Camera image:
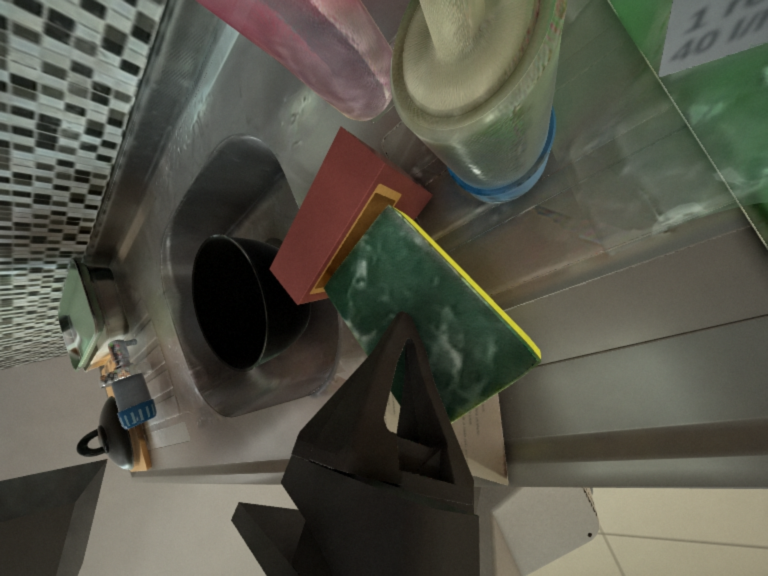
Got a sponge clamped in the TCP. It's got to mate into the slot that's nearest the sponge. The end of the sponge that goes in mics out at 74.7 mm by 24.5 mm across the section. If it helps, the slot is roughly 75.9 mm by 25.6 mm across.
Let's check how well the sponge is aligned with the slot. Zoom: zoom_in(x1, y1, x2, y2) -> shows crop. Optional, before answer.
zoom_in(250, 80, 580, 410)
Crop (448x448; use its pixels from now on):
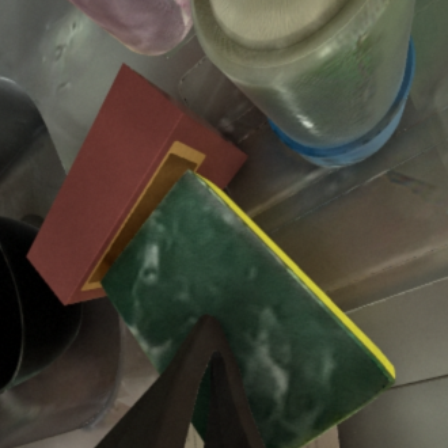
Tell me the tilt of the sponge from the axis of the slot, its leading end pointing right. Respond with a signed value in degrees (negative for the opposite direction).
4.5
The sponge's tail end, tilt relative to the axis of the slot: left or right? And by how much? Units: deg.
4.5 deg left
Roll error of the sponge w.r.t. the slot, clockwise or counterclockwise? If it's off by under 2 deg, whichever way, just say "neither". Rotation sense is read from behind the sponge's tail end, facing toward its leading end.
Clockwise
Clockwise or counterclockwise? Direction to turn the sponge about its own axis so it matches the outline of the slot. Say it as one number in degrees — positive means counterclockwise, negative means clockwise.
3.9
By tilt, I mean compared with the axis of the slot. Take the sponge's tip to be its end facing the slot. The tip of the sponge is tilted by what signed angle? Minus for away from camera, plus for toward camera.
-5.4°
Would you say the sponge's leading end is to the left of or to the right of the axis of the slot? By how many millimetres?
2.0 mm right
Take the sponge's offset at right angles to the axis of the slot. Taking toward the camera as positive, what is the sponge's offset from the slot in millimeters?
-8.4 mm
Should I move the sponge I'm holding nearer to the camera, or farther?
I should move it nearer.
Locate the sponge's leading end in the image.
(152, 232)
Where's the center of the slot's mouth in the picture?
(141, 225)
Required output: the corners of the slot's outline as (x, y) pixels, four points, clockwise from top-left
(170, 152), (198, 164), (120, 278), (87, 283)
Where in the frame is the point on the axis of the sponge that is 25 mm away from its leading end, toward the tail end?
(181, 267)
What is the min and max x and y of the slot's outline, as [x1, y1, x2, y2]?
[87, 152, 198, 283]
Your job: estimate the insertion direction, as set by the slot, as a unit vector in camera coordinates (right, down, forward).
[-0.66, -0.70, 0.28]
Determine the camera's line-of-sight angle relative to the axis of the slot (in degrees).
61.8
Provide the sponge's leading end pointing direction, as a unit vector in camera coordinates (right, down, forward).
[-0.58, -0.73, 0.37]
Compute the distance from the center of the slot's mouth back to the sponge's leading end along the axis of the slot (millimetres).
2.8
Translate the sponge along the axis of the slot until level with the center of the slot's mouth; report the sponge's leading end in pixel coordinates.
(149, 228)
